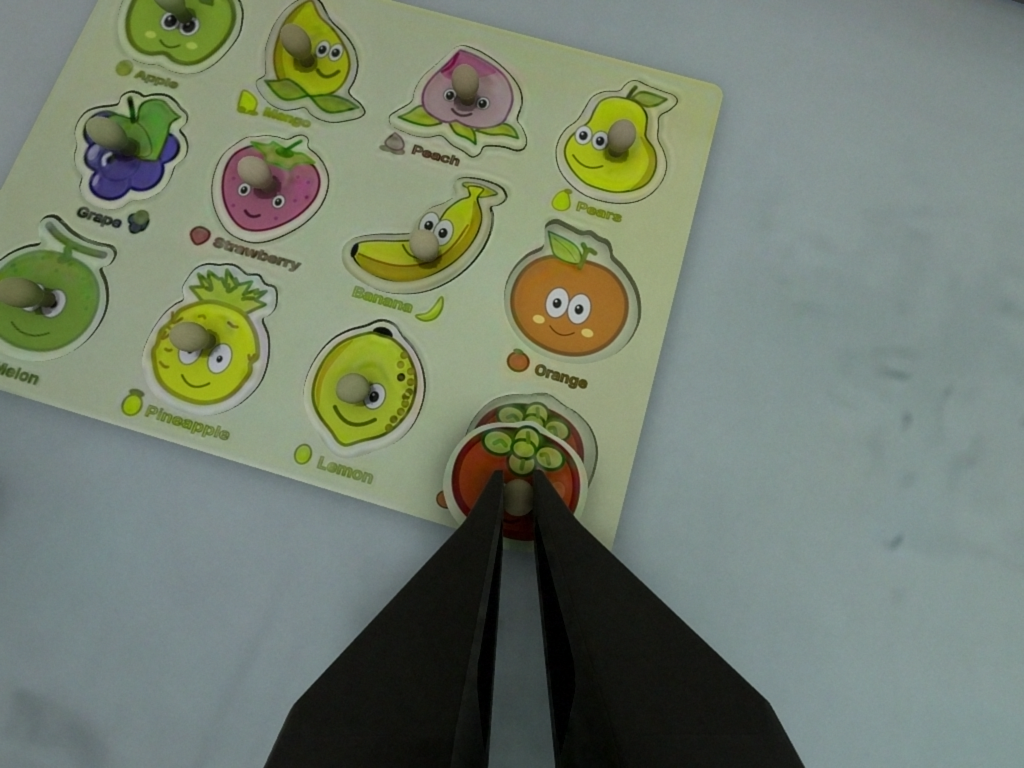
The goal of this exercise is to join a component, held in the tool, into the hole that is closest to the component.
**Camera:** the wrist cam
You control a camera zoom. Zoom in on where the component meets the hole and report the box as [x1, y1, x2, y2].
[420, 340, 720, 640]
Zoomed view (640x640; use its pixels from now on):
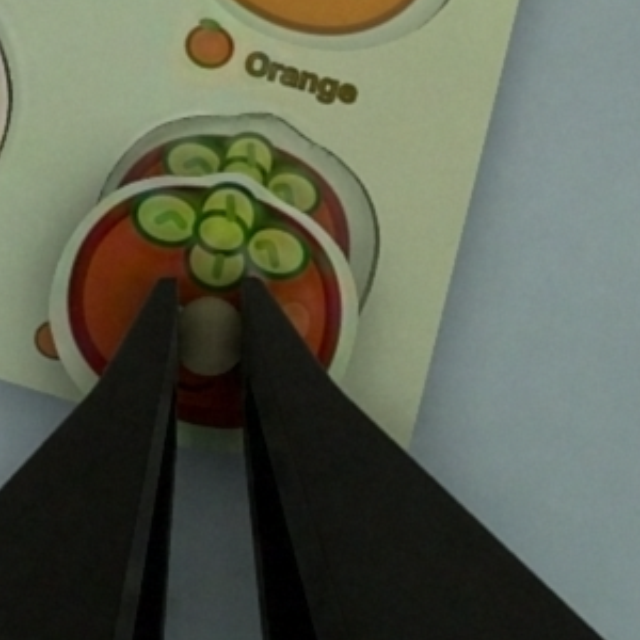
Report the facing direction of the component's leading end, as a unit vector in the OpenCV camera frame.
[0.00, 0.11, 0.99]
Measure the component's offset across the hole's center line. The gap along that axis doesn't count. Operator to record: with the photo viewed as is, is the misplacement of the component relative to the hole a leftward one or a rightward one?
Leftward
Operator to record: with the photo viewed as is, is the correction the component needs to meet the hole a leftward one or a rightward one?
Rightward
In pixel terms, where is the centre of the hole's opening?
(235, 241)
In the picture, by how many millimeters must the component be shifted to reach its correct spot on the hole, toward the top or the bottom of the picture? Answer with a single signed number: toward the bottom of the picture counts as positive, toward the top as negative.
-10.2 mm
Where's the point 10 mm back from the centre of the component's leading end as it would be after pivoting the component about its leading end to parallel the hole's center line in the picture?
(204, 315)
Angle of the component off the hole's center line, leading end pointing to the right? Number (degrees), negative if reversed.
+1
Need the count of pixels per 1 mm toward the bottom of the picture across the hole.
5.3
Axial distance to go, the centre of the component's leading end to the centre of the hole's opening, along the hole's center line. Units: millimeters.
Can't tell exactly from nearly end-on: about 3 to 17 mm. A side view would help.
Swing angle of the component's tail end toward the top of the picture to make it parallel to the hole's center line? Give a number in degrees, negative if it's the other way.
0
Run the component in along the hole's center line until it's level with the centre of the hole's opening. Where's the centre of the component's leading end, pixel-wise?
(202, 296)
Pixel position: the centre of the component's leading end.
(203, 302)
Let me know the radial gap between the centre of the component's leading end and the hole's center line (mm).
11.9
